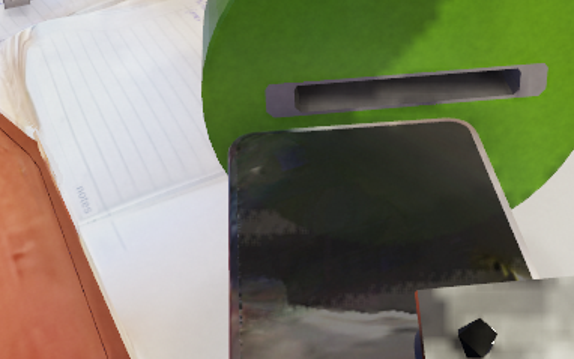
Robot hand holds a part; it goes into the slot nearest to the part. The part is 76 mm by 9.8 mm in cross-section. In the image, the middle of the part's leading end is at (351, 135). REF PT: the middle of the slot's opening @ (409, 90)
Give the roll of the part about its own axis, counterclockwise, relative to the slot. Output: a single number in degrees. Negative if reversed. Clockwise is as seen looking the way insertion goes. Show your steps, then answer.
Across its leading end, its midline runs from (241, 143) to (458, 127)
Matched to the slot, that would run from (241, 144) to (458, 126)
So it's rolled about 1° clockwise
Final answer: -1
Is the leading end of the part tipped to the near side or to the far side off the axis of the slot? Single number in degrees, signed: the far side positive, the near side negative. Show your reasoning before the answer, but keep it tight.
Leading end at (351, 135)
50 mm back along its center line: (374, 241)
If it were straight, that would be at (377, 242)
The difference has a component of 2.1 px to the near side
At about 2.91 px/mm, that's 2.1 / 2.91 = 0.7 mm
Its tail end leans asin(0.7 / 50) = 1° that way, so its leading end points to the far side
Final answer: 1
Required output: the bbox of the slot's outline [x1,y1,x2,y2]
[294, 68, 521, 112]
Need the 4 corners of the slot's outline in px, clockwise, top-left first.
(294, 85), (521, 68), (519, 94), (295, 112)
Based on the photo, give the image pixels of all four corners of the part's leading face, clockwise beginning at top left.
(241, 130), (458, 115), (457, 139), (242, 155)
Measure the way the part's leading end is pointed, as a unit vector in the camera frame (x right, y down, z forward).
[-0.14, -0.43, 0.89]
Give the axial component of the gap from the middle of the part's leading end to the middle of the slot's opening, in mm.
20.2 mm
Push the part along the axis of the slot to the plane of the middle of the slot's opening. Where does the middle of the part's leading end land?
(343, 100)
